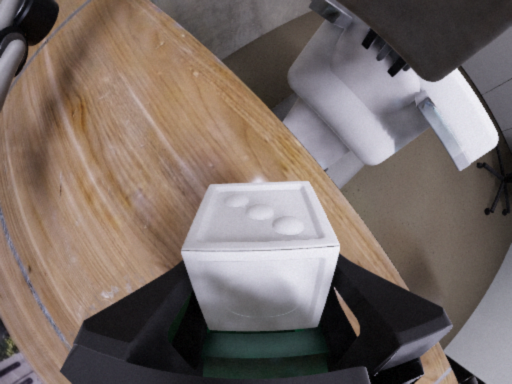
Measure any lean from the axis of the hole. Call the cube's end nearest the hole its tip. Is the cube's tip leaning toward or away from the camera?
It's leaning away from the camera.

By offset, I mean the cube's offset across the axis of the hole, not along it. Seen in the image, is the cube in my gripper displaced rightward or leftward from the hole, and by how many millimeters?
Rightward, 7.6 mm

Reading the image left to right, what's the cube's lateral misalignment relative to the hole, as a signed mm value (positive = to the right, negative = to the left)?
+7.6 mm
